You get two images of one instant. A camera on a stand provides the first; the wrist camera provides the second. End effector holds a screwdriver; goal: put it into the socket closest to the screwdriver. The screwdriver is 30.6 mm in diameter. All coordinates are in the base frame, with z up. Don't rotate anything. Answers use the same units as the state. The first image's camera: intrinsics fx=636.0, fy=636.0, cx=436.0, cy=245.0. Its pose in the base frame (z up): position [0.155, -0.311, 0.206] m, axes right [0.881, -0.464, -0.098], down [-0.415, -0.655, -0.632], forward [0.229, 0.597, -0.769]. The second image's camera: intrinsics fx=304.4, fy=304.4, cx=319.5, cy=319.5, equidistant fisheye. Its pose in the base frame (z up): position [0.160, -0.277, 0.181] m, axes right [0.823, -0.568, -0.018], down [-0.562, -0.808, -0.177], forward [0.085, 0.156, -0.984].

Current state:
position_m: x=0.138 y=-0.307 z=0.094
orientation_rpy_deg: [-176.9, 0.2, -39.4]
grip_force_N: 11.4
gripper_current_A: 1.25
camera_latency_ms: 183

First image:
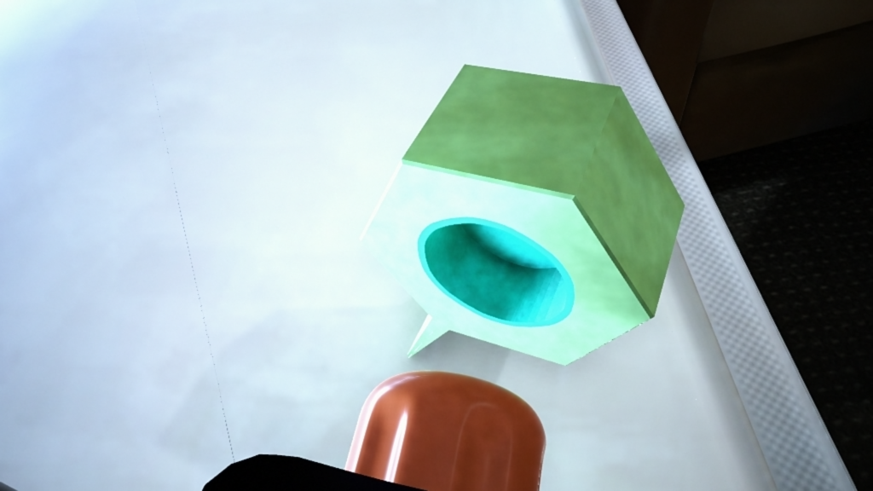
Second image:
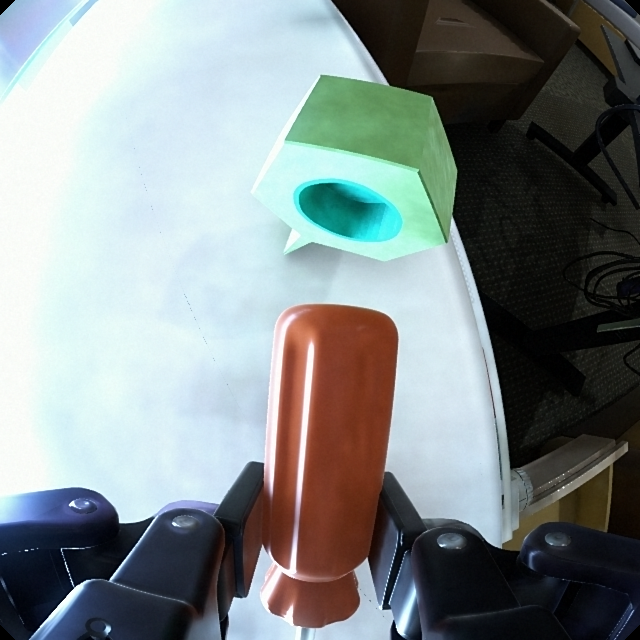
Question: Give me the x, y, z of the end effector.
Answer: x=0.138 y=-0.307 z=0.094

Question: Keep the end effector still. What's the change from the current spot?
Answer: x=0.000 y=0.000 z=0.000
